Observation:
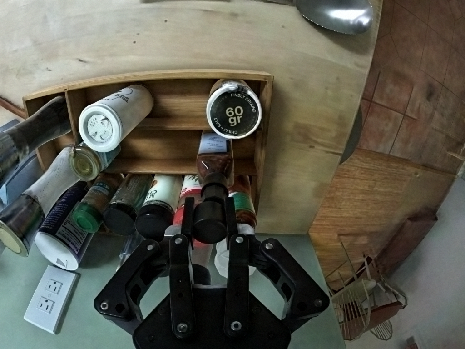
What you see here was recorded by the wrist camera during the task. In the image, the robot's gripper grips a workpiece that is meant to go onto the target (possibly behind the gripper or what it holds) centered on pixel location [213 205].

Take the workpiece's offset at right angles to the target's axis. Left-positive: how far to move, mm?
-3 mm

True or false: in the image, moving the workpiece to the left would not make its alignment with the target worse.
False

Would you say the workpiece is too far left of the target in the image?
Yes

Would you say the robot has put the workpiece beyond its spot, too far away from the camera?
No

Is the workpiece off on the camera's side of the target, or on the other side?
the camera's side
